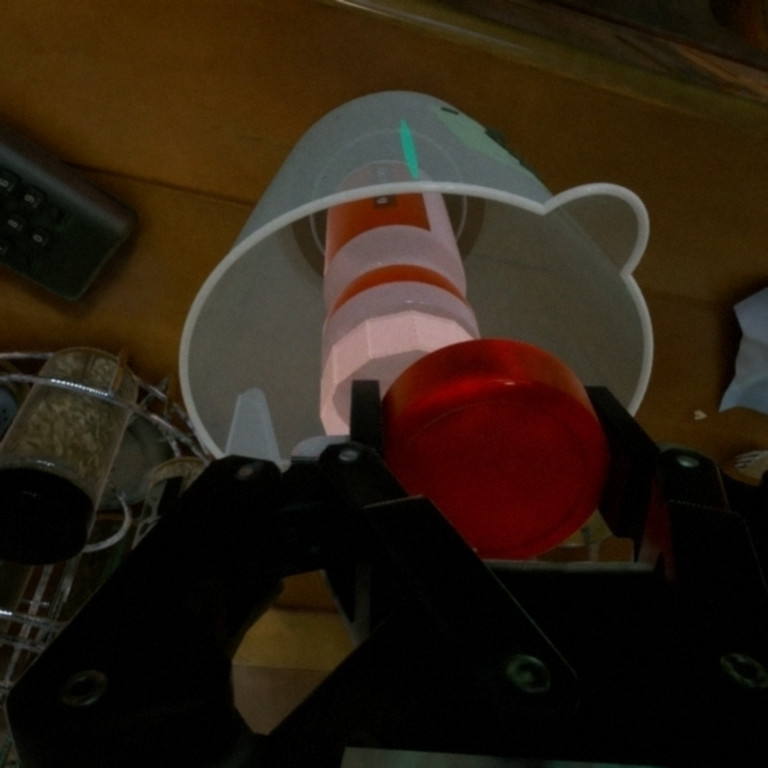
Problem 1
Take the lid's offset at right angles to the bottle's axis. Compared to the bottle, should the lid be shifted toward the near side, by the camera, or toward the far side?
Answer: Toward the far side, 2 mm.

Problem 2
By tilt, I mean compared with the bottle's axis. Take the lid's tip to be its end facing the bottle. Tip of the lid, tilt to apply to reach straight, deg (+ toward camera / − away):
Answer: 10.1°

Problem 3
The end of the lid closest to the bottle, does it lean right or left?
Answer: It leans right.

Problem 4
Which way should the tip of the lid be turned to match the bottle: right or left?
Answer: Left

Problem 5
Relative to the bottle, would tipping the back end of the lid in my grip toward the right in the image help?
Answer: Yes

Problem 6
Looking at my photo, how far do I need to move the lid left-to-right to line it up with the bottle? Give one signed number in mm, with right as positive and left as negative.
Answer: -18 mm

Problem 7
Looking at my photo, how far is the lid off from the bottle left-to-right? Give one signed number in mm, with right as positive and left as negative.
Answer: +18 mm

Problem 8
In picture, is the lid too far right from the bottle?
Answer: Yes
